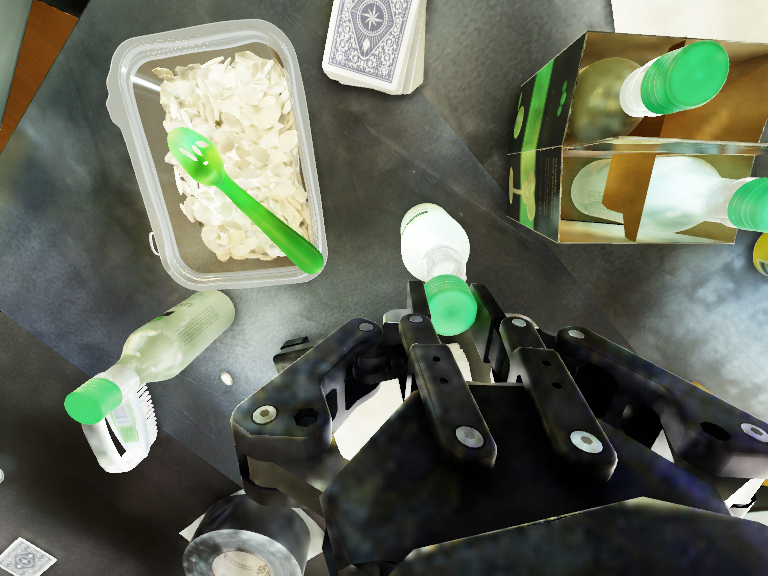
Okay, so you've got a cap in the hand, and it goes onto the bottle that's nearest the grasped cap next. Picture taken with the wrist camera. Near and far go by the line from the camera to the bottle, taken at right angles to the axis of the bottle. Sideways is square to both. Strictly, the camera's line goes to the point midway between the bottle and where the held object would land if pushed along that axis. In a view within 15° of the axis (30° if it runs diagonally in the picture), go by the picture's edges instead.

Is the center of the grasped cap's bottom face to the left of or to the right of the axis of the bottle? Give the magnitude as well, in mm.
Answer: 4.9 mm left
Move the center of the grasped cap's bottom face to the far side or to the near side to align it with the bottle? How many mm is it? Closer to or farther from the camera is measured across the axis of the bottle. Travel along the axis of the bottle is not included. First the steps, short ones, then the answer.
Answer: Leading end at [444, 296], bottle at [447, 278]
Gap along the axis ≈ 11.8 mm
Pushed straight on, it lands at [441, 288]
Its miss has a component of 7.1 px to the far side
Scale that way ≈ 1.78 px/mm
Offset = 7.1 / 1.78 = 4.0 mm
So: 4.0 mm to the near side
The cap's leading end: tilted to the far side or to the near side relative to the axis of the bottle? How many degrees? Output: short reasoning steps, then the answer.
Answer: Leading end at [444, 296]
10 mm back along its center line: [447, 305]
If it were straight, that would be at [446, 303]
The difference has a component of 1.9 px to the far side
At about 1.96 px/mm, that's 1.9 / 1.96 = 1.0 mm
Its tail end leans asin(1.0 / 10) = 6° that way, so its leading end points to the near side
So: 6° to the near side
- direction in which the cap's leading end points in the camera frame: [0.00, -0.41, 0.91]
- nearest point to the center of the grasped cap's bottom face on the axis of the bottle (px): [450, 285]
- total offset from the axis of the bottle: 6.3 mm
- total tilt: 5°
